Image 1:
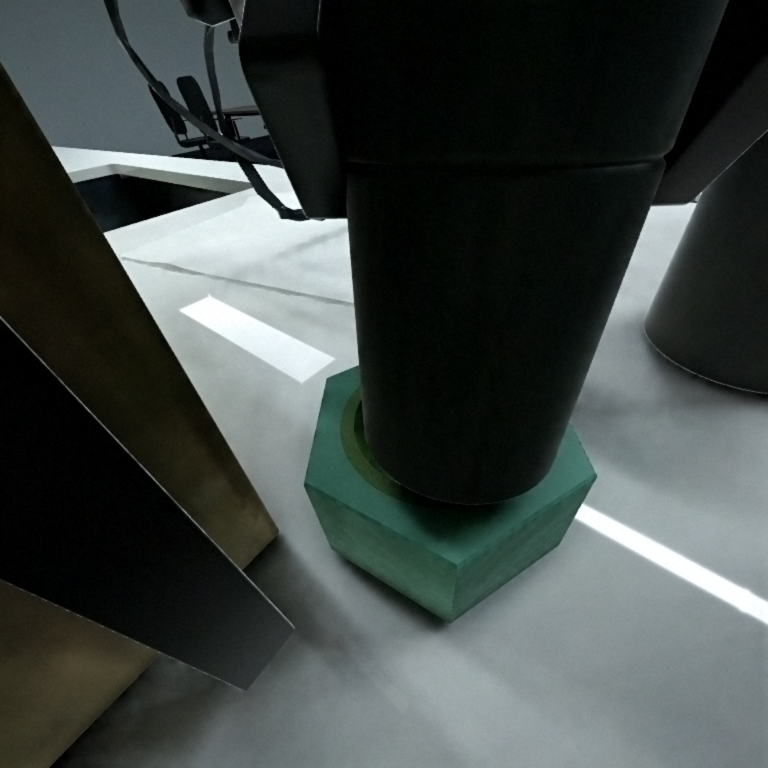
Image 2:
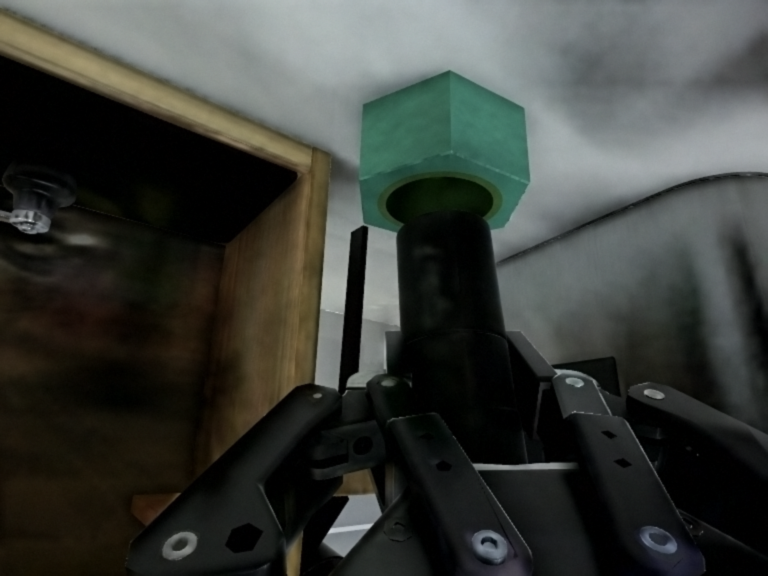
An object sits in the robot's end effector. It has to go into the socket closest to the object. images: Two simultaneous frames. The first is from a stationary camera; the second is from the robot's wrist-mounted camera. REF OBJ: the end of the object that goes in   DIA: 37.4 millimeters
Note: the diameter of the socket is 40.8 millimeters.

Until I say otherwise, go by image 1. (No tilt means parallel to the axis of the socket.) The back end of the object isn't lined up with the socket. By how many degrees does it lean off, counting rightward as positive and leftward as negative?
+3°

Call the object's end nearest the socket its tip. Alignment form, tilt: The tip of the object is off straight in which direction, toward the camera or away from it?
The tip is off straight by 7° toward the camera.

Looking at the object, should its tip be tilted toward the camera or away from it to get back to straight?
away

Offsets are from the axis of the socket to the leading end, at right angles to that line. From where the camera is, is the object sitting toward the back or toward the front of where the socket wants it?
front

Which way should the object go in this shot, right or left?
It should go left.
